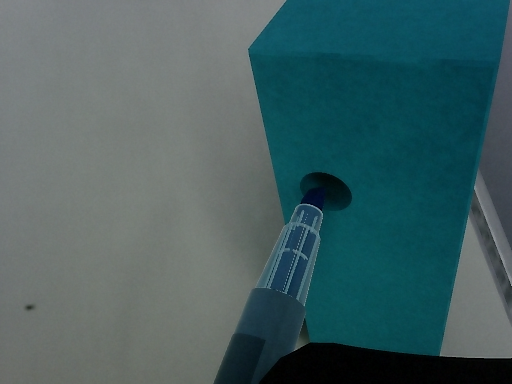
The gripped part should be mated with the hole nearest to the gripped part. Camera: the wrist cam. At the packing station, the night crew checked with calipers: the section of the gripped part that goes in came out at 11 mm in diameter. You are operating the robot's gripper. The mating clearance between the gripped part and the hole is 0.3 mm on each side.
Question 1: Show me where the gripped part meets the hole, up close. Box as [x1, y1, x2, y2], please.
[230, 140, 460, 370]
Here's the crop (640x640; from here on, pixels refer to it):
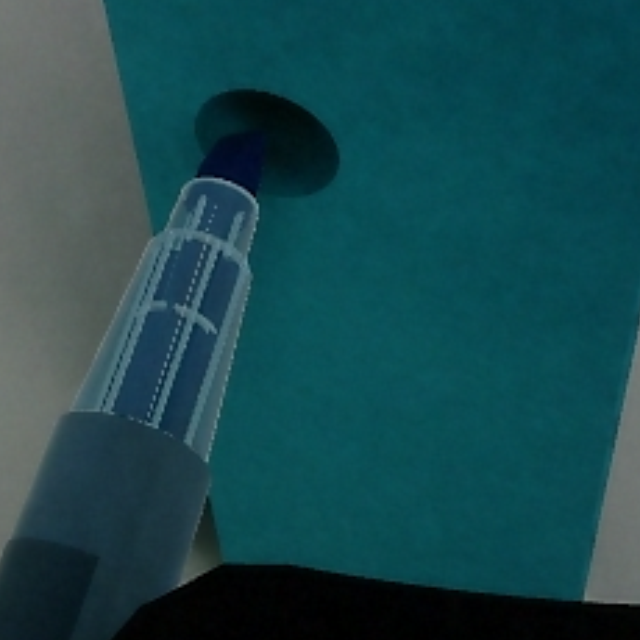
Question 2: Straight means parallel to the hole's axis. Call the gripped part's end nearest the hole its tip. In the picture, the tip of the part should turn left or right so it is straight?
right
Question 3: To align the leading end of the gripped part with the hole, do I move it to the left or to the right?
Right
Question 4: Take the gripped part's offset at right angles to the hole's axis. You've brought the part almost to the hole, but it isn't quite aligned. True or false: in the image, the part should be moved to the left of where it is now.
False
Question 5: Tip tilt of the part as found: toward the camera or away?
As found, the tip is tilted 6° toward the camera.
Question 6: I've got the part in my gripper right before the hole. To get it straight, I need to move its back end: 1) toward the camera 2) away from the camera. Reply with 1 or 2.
1
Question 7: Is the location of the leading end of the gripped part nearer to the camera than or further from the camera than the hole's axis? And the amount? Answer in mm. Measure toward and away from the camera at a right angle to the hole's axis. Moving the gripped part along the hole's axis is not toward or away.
Nearer, 0.6 mm
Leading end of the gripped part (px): (244, 134)
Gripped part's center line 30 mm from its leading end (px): (118, 494)
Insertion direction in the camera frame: [0.40, -0.70, 0.59]
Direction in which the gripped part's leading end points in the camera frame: [0.34, -0.78, 0.52]
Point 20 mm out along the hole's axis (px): (174, 350)
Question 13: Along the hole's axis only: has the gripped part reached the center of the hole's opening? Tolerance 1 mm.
Yes
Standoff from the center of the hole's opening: 0.4 mm
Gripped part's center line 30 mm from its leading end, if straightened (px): (92, 463)
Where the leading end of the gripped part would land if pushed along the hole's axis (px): (245, 131)
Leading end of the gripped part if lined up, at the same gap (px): (263, 148)
